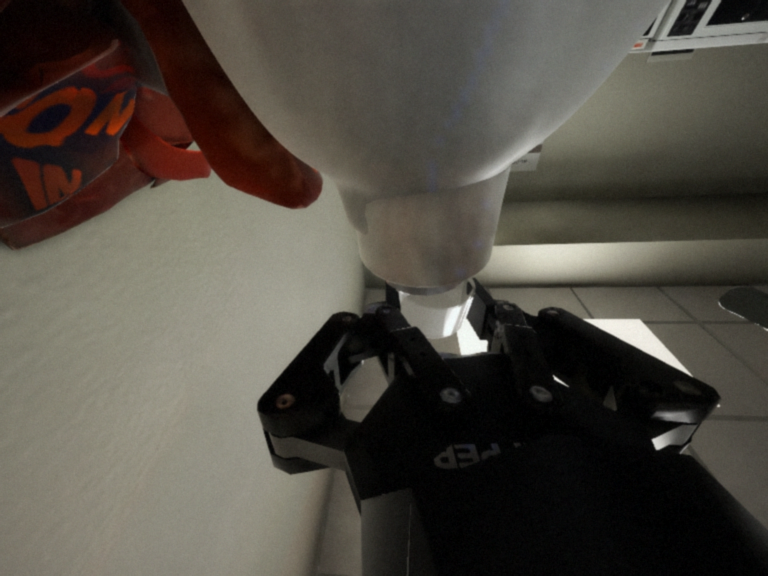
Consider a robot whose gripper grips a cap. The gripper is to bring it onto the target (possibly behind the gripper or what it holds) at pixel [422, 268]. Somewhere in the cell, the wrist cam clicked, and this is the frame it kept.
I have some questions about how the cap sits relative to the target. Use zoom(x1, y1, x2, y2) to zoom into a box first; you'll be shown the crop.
zoom(340, 150, 550, 360)
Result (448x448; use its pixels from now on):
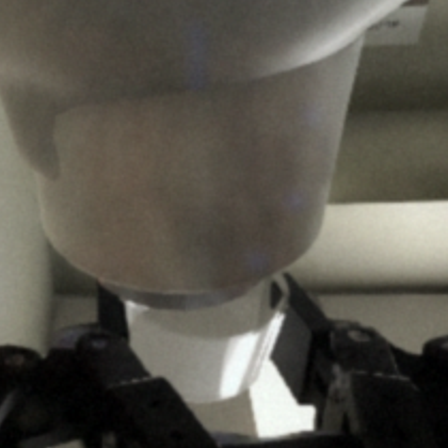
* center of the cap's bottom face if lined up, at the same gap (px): (174, 321)
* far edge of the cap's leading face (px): (202, 232)
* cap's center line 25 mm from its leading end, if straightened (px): (196, 346)
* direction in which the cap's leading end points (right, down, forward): [0.00, -0.76, -0.65]

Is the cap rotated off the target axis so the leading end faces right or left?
right
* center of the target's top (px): (176, 253)
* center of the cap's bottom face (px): (201, 280)

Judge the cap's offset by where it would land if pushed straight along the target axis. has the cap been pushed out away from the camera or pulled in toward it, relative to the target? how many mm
pushed out away from the camera, 17.2 mm

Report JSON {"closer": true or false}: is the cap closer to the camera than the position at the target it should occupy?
{"closer": false}
